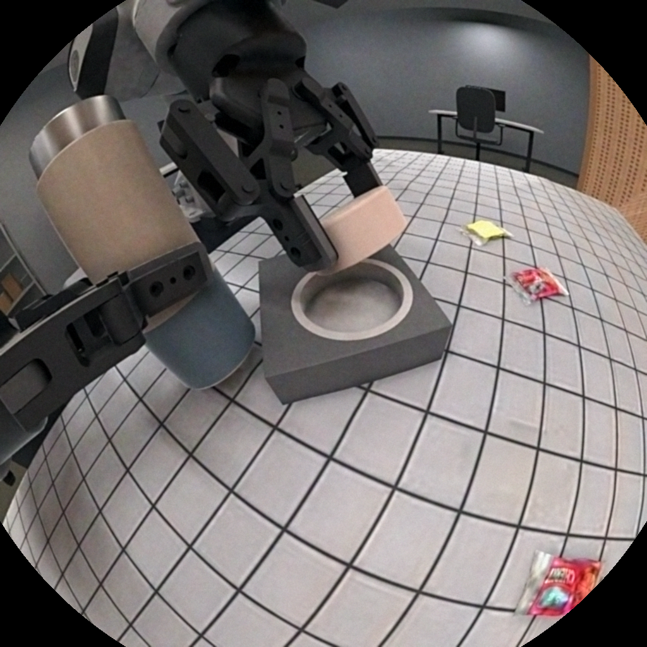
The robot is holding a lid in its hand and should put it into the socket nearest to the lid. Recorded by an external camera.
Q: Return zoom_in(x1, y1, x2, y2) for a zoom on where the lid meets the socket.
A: zoom_in(280, 180, 510, 410)
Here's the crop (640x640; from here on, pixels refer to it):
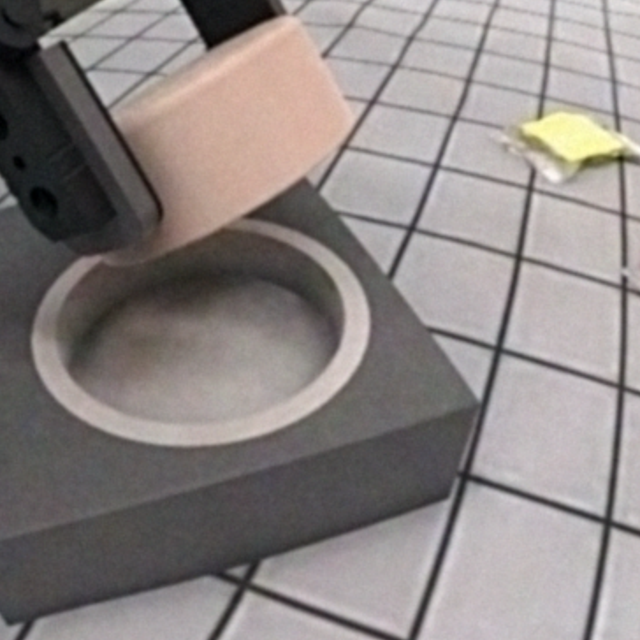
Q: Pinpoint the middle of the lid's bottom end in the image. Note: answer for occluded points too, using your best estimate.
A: [226, 184]
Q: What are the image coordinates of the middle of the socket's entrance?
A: [198, 311]
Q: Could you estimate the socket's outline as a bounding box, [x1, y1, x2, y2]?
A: [55, 228, 345, 423]
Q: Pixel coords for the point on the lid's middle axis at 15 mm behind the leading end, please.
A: [190, 126]
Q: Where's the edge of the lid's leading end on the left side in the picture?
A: [105, 253]
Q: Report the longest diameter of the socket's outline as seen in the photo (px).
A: 291
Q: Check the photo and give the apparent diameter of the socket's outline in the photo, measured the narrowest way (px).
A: 195
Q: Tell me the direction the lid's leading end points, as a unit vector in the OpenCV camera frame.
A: [0.54, 0.76, 0.37]
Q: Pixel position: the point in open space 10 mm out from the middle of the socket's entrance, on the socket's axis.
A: [194, 277]
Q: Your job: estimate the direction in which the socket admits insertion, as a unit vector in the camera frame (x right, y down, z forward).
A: [0.15, 0.67, 0.73]
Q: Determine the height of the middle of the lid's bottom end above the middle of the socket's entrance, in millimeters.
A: 24.6
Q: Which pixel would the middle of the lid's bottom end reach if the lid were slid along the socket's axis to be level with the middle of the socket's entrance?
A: [232, 271]
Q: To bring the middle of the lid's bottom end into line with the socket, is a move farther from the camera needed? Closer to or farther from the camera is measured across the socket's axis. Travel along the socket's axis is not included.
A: No
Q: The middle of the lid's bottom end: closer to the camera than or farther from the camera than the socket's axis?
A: Farther
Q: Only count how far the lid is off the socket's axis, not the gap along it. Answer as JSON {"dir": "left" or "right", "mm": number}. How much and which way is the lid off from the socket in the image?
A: {"dir": "right", "mm": 8.8}
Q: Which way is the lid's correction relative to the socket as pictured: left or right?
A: Left
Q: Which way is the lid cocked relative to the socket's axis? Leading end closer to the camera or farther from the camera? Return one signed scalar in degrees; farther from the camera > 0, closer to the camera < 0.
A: -19
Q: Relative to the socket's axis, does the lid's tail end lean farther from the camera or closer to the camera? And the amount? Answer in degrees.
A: 19 deg farther
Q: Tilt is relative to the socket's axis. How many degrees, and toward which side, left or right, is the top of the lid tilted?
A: 25 degrees, left
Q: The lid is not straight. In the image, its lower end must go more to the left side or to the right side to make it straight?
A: left
